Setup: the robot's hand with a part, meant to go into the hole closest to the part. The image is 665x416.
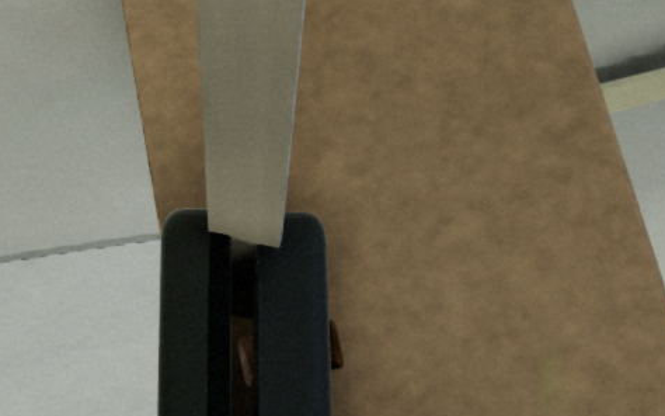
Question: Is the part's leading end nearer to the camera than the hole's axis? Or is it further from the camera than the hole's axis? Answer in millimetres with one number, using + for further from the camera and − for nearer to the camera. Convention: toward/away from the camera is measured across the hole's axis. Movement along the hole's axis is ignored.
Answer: 4.2
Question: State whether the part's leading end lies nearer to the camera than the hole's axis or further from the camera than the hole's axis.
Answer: further
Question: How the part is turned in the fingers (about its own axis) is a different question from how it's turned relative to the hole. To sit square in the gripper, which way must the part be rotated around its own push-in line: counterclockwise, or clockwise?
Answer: It must be rotated counterclockwise, by 12 degrees.
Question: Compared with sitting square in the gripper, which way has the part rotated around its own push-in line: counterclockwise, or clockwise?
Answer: It has rotated clockwise, by 12 degrees.
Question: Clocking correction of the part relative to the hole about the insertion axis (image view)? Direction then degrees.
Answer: CCW 22 deg
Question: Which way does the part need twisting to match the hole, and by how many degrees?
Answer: Counterclockwise, 22°
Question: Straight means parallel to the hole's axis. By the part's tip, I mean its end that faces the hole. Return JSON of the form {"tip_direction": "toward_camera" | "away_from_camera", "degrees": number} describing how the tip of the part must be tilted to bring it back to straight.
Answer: {"tip_direction": "toward_camera", "degrees": 2}
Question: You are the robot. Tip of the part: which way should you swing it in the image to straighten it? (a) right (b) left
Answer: a
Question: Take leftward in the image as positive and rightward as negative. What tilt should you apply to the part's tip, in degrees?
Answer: -6°
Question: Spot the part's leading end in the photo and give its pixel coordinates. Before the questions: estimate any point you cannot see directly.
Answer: [243, 312]
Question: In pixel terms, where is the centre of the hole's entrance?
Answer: [290, 352]
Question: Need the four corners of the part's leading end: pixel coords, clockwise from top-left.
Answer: [219, 301], [270, 311], [267, 323], [216, 313]
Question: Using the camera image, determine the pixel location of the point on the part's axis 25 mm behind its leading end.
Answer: [245, 215]
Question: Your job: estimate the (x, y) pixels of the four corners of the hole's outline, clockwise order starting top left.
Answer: [236, 338], [334, 318], [344, 367], [245, 386]
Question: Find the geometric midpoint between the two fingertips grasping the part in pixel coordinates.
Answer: [242, 267]
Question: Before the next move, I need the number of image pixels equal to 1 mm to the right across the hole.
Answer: 9.2
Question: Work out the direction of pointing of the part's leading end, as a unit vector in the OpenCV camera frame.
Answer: [0.03, 0.32, 0.95]
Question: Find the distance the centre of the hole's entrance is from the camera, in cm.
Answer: 12.8 cm
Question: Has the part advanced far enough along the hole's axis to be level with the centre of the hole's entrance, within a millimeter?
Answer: no
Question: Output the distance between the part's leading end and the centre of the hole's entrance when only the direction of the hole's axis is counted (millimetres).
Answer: 4.8 mm
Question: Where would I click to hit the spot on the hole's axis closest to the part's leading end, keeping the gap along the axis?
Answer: [287, 338]
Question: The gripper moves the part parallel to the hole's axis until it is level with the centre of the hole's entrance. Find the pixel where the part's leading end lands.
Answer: [247, 327]
